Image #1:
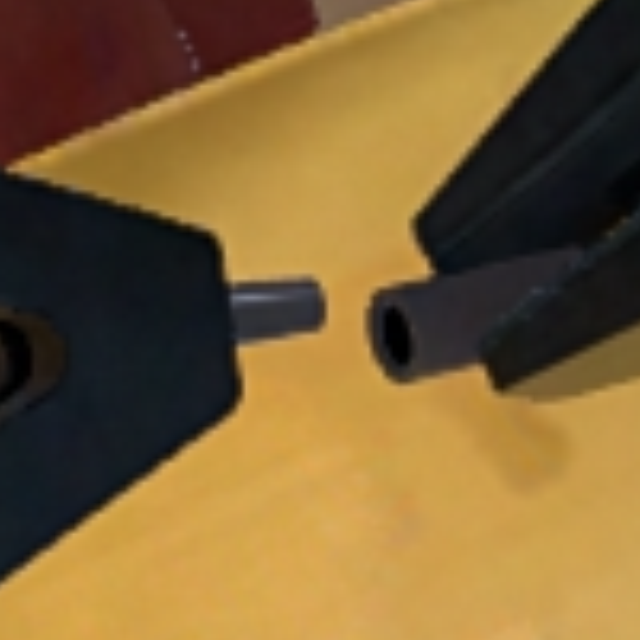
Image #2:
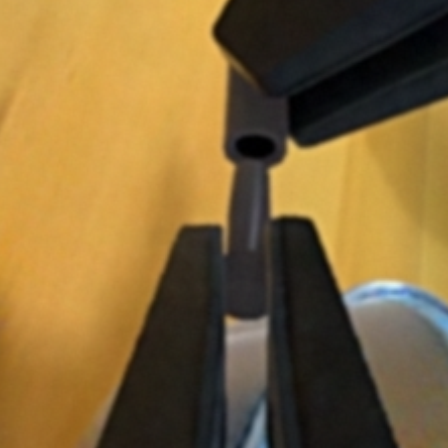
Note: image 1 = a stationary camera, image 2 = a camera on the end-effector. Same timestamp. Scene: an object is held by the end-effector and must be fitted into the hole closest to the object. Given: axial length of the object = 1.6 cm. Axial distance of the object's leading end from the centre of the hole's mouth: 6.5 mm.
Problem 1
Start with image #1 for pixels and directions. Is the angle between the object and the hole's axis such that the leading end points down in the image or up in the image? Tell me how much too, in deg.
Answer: 5° down
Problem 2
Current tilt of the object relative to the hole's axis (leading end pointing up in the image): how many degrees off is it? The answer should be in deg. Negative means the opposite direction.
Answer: -5
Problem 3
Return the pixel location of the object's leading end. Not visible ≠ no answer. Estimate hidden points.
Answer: [313, 304]
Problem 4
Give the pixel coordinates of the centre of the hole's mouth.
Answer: [393, 337]
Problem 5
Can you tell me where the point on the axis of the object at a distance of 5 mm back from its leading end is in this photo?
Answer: [258, 311]
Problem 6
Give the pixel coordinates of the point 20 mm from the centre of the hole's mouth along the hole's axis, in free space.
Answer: [175, 390]
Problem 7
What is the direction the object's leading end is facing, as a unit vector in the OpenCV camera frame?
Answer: [0.90, -0.20, 0.38]
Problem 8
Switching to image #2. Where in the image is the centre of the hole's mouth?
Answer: [255, 150]
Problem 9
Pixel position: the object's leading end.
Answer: [251, 173]
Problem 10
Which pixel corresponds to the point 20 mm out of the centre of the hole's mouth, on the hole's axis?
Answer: [248, 307]
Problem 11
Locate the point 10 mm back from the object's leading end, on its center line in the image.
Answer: [247, 248]
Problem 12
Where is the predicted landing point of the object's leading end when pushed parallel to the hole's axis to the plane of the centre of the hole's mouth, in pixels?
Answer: [253, 128]
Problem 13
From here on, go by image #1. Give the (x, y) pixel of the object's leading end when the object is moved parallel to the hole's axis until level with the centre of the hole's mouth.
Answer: [382, 289]
